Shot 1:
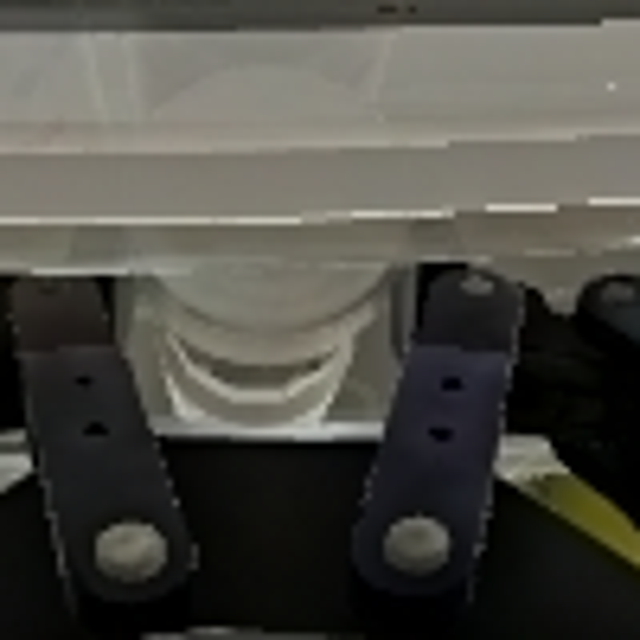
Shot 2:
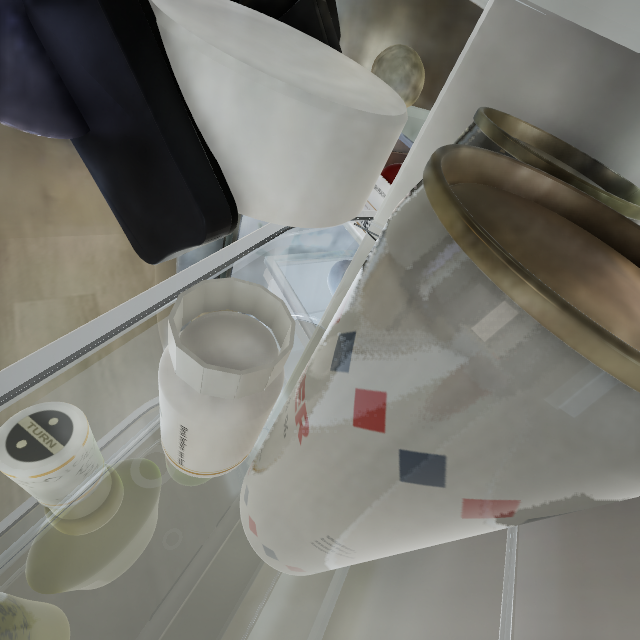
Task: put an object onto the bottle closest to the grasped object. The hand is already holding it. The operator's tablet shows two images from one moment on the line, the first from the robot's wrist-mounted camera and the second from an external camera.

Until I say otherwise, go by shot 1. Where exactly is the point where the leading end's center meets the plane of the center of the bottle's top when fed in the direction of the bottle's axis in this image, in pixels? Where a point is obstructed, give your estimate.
[256, 311]
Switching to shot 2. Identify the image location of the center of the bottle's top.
[236, 320]
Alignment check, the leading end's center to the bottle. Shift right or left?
Right
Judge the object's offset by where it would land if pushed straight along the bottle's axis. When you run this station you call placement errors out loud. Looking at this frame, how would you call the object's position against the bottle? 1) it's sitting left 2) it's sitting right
1
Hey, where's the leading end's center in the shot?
[265, 159]
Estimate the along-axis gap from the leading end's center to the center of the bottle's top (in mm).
49.2 mm
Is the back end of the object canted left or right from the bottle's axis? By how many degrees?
Right, 1°
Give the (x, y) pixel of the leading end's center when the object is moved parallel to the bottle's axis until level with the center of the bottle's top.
[231, 314]
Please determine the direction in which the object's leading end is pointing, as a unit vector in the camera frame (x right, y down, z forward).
[-0.35, 0.62, 0.70]
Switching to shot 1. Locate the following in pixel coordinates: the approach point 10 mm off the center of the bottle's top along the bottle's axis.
[260, 285]
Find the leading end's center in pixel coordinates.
[265, 234]
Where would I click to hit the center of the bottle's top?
[258, 299]
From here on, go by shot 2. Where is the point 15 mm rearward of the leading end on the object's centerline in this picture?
[286, 74]
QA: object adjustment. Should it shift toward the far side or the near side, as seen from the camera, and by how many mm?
Near side, 1.8 mm
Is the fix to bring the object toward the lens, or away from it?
Toward the lens, 1.8 mm.
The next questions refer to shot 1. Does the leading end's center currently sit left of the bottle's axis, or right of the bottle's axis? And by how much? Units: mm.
Left, 0.2 mm
